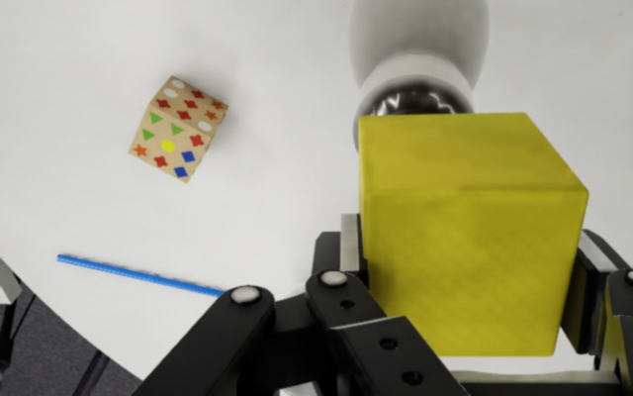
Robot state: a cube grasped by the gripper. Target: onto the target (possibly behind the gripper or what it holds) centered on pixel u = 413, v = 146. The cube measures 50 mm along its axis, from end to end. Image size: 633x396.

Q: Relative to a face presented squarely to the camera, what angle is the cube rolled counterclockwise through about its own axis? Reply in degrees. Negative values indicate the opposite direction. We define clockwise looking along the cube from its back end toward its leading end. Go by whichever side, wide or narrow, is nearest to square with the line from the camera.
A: -18.7
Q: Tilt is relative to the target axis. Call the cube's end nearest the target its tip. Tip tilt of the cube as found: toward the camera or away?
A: As found, the tip is tilted 6.8° away from the camera.
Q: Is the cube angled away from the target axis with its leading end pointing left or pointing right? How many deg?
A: 7.2° left
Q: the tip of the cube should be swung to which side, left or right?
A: right
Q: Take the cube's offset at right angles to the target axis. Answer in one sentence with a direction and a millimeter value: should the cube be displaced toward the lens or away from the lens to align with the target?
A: It should be displaced 5 mm toward the lens.
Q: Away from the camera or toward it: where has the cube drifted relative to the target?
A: Away from it
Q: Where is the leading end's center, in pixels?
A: (436, 186)
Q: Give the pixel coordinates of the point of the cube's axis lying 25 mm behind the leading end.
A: (449, 227)
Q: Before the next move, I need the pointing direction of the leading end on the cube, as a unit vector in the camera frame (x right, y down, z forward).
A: [0.04, -0.48, 0.88]
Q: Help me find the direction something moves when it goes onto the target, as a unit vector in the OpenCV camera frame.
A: [0.15, -0.58, 0.80]
